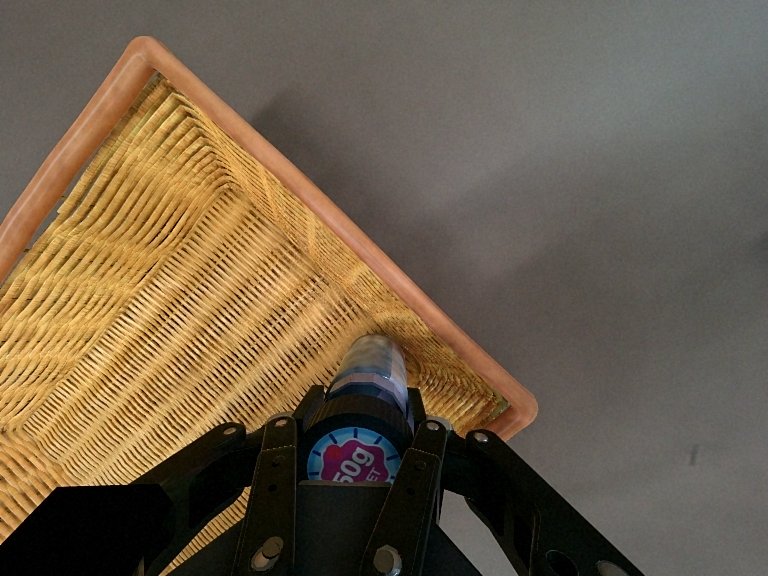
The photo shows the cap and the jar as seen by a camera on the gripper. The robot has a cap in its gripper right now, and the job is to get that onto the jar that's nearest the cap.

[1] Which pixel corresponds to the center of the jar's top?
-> (362, 423)

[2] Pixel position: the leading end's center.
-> (358, 445)

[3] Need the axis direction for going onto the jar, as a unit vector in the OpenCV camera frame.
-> [0.06, -0.12, 0.99]

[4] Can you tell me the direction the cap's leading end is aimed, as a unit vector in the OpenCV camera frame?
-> [0.02, -0.14, 0.99]

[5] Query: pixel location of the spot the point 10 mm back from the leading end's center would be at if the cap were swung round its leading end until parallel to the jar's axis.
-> (354, 463)

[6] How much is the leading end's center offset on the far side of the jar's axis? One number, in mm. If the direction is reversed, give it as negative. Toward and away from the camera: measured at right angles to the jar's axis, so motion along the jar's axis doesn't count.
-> 2.5

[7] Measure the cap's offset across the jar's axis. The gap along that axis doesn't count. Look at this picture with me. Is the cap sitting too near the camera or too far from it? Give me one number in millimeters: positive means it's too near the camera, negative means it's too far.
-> -2.5 mm

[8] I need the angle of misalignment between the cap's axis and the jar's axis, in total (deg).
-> 2
